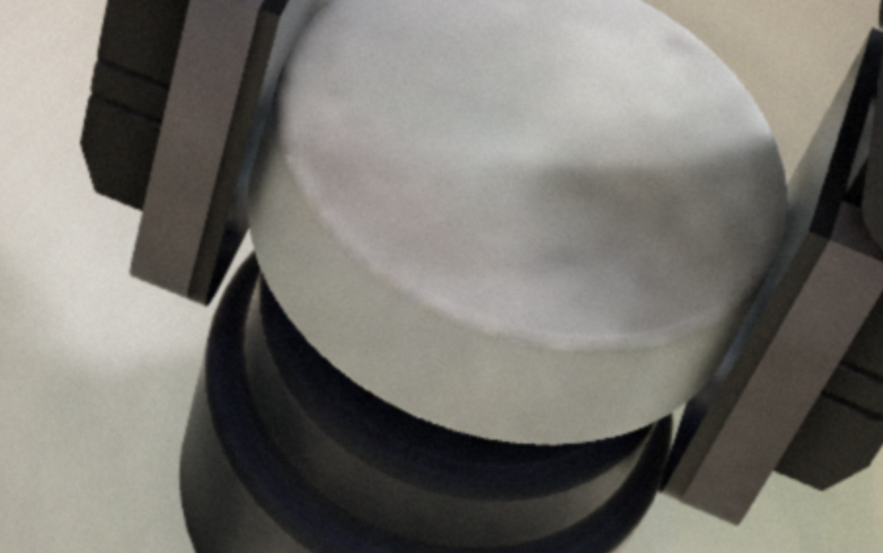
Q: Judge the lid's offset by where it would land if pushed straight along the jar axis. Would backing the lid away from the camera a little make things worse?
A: Yes
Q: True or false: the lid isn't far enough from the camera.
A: False
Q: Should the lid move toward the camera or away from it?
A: toward
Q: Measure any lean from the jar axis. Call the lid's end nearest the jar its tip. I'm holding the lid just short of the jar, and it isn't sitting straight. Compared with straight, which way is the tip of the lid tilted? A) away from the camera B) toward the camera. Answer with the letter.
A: B
